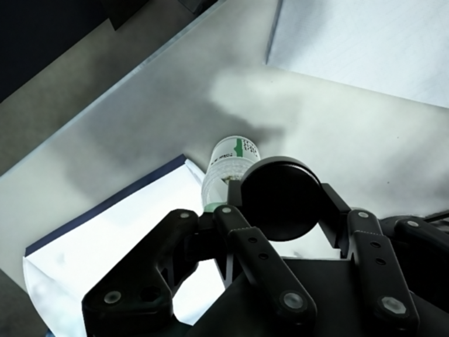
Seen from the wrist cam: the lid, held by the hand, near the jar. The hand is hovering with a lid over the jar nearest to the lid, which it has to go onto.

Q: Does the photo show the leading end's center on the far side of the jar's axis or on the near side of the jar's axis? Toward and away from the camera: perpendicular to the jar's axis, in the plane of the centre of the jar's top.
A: near side
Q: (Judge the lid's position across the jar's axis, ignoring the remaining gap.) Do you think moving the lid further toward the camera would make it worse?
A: Yes
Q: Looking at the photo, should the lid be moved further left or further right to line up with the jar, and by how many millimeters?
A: Further left, 27.5 mm
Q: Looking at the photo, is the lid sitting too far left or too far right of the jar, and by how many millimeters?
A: Too far right, 27.5 mm
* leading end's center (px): (277, 195)
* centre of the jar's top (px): (234, 202)
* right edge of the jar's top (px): (267, 197)
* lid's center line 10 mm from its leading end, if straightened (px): (280, 202)
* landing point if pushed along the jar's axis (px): (276, 191)
